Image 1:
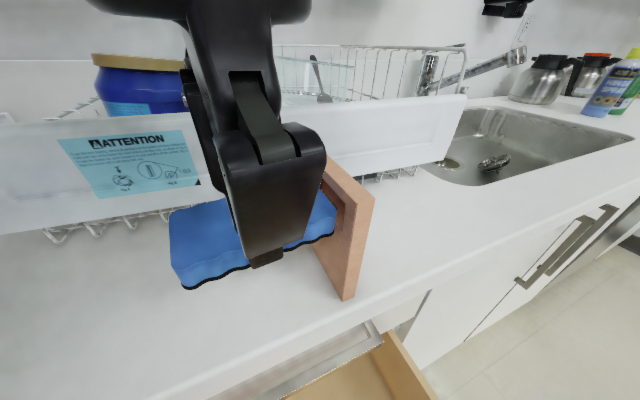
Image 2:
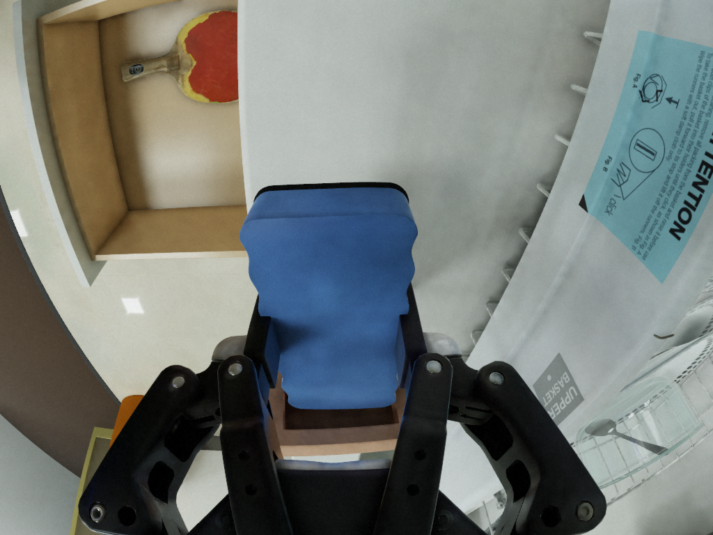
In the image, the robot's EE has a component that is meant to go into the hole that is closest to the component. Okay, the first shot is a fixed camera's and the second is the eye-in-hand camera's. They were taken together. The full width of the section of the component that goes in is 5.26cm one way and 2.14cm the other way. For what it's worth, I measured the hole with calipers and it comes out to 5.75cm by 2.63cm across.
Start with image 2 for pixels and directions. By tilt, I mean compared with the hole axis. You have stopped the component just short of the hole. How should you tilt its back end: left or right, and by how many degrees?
Right, 4°
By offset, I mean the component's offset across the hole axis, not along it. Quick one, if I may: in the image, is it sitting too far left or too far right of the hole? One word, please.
right
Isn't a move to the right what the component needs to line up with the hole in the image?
No
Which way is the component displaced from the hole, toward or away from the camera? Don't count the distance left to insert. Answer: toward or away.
away
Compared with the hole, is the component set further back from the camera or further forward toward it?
Further back
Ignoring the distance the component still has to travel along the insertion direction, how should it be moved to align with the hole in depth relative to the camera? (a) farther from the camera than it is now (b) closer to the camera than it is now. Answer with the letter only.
b
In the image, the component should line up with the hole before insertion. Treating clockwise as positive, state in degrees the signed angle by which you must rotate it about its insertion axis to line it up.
-5°
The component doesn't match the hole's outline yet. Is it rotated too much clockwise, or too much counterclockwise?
It's rotated too much clockwise.
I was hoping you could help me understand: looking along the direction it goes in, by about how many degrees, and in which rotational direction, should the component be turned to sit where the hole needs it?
5° counterclockwise
